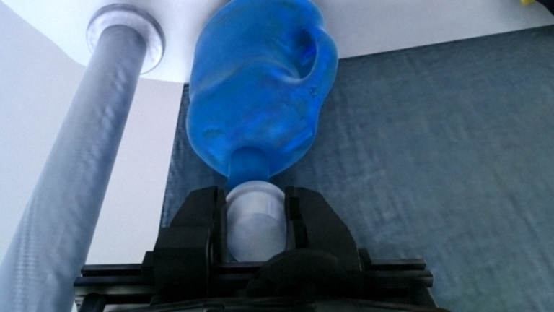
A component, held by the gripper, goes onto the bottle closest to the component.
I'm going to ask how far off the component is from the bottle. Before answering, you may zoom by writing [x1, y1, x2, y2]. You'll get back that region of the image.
[190, 150, 350, 310]
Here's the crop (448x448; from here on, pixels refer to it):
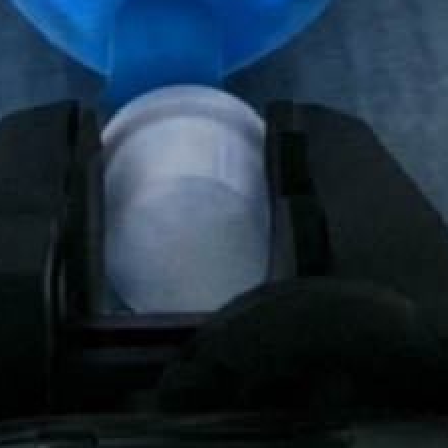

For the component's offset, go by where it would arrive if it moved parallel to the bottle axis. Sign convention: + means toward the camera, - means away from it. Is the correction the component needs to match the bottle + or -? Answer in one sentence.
The correction is +.

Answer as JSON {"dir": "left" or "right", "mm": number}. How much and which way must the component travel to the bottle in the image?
{"dir": "left", "mm": 3.3}

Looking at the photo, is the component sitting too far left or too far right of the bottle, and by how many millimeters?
Too far right, 3.3 mm

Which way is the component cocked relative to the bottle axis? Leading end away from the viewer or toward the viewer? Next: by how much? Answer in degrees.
25° away

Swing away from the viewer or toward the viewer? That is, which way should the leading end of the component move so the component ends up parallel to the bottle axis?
Toward
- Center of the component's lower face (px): (187, 173)
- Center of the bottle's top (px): (164, 93)
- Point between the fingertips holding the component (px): (186, 174)
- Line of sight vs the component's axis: 24°
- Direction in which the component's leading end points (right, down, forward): [-0.03, -0.30, 0.95]
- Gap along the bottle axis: 7.7 mm
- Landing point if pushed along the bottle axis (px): (187, 130)
